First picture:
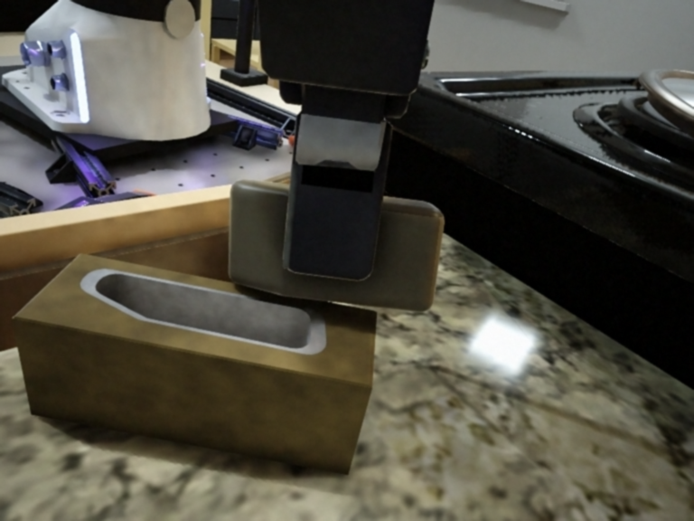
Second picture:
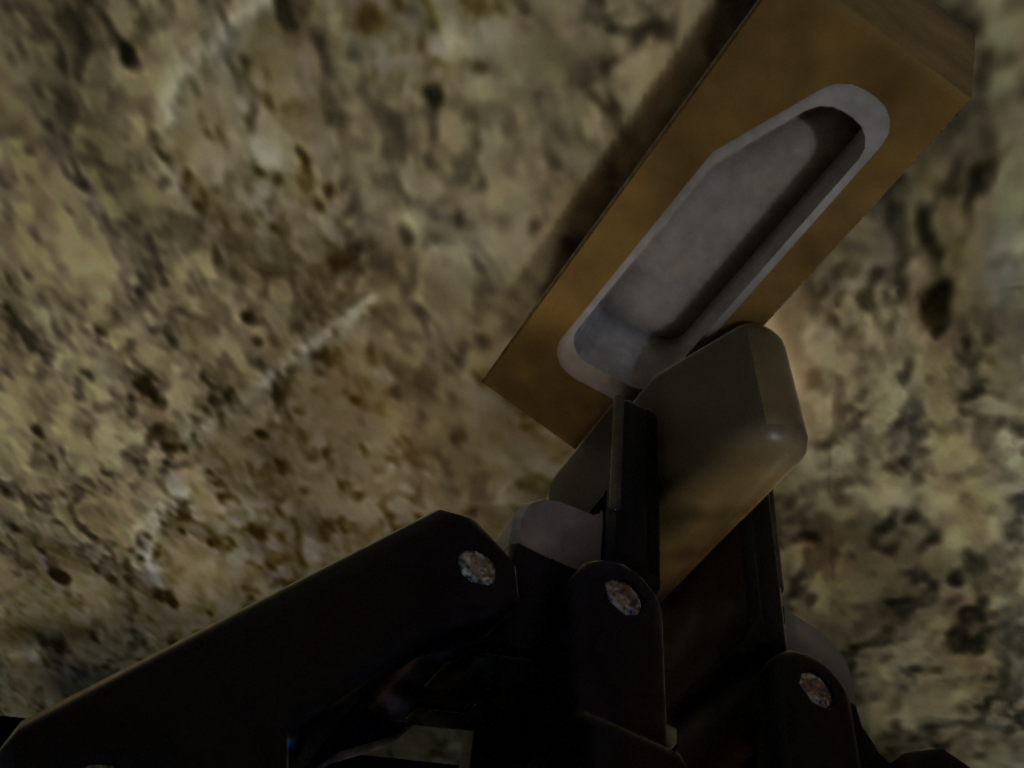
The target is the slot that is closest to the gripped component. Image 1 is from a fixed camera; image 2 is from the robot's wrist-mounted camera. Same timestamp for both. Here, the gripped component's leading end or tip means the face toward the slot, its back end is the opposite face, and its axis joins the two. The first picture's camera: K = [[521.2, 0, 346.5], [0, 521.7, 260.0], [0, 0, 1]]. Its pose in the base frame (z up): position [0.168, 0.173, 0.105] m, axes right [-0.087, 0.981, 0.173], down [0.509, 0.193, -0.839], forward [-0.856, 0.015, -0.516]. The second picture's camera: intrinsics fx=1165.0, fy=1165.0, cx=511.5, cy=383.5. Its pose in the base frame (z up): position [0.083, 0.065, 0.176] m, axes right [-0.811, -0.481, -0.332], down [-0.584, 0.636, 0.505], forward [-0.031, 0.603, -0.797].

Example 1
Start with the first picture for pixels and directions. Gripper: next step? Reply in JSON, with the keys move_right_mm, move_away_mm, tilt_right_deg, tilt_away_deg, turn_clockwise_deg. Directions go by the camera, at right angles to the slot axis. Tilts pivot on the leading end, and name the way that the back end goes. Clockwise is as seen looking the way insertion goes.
{"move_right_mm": -31.4, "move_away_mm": -6.7, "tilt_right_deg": 3, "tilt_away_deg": -15, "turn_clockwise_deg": 0}
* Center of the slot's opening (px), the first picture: (202, 309)
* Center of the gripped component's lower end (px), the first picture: (327, 295)
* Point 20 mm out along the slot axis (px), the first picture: (205, 240)
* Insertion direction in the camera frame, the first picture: [-0.17, 0.84, 0.52]
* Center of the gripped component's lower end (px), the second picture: (648, 435)
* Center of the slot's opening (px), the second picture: (705, 251)
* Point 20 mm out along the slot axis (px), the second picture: (675, 314)
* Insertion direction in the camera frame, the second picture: [0.33, -0.50, 0.80]
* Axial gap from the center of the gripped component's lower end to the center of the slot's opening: 3.6 mm
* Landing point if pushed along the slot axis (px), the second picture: (653, 423)
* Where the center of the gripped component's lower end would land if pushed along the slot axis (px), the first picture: (325, 306)
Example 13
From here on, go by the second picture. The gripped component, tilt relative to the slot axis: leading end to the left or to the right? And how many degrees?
Left, 15°
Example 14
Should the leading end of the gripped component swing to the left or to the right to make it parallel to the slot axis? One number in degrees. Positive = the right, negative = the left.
15
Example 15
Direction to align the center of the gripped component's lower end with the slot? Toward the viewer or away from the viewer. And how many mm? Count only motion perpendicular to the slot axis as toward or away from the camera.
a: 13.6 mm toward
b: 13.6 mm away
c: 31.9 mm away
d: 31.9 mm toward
d
